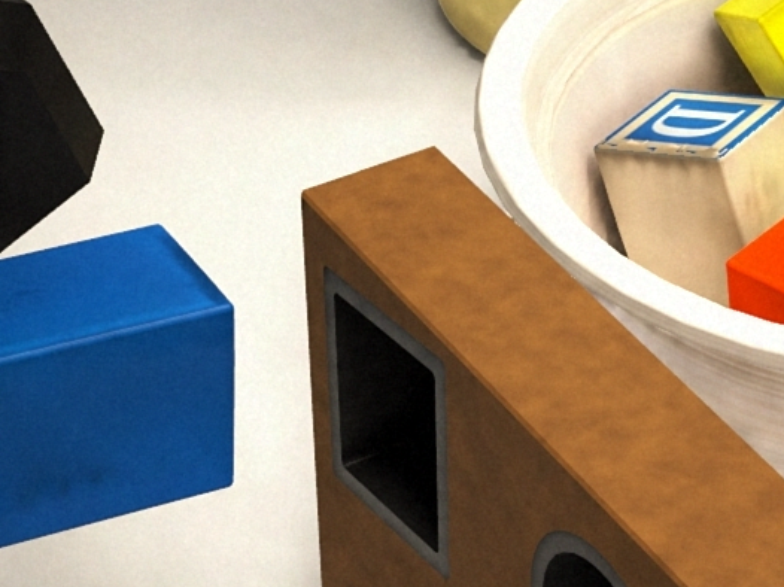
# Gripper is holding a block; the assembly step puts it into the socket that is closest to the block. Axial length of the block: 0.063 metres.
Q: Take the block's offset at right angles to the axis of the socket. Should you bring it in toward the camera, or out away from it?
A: Out away from it

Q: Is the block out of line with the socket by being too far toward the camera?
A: Yes

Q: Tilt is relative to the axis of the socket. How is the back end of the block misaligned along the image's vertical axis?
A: Tilted up

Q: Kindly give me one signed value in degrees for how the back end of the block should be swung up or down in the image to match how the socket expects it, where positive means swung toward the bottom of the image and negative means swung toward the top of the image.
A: +5.6°

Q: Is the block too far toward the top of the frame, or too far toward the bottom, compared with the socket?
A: Too far toward the top
